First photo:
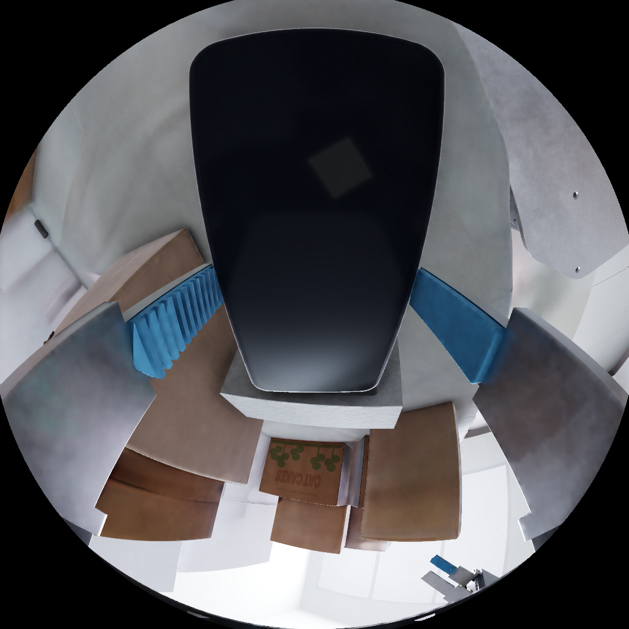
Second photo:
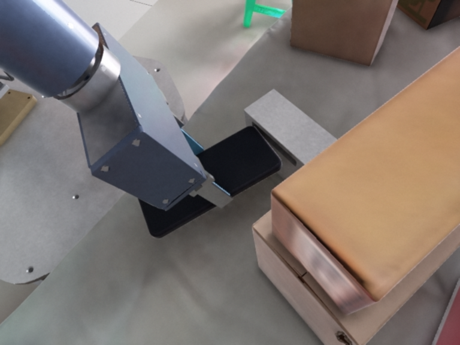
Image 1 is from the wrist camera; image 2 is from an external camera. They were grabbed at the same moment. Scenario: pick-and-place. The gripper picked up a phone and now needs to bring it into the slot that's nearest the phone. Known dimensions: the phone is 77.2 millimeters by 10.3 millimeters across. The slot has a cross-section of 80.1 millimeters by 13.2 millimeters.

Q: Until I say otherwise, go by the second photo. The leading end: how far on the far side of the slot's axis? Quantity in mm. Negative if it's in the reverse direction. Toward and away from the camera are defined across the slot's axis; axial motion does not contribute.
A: -4.1
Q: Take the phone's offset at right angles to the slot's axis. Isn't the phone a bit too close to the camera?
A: Yes
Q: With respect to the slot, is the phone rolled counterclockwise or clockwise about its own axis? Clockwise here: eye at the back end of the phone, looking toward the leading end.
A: Counterclockwise
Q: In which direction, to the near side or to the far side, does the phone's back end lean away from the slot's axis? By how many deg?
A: 9° to the far side
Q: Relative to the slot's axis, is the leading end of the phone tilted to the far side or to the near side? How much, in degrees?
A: 9° to the near side
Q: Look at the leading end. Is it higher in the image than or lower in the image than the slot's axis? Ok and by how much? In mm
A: 2.7 mm higher
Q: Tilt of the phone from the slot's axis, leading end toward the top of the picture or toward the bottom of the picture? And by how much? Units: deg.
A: 7° down
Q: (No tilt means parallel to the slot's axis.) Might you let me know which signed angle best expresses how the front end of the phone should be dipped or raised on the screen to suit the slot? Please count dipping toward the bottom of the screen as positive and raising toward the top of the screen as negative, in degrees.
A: -7°
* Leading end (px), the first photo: (315, 386)
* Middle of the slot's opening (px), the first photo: (317, 385)
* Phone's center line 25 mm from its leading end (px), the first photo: (315, 363)
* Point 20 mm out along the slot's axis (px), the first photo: (311, 370)
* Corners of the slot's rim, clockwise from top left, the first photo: (266, 373), (378, 377), (378, 395), (261, 389)
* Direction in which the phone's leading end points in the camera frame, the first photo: [0.00, 0.76, 0.65]
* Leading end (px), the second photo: (268, 144)
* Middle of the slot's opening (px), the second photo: (273, 143)
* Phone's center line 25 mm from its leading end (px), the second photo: (250, 154)
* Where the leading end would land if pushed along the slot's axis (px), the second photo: (272, 140)
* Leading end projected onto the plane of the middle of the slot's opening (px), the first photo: (317, 391)
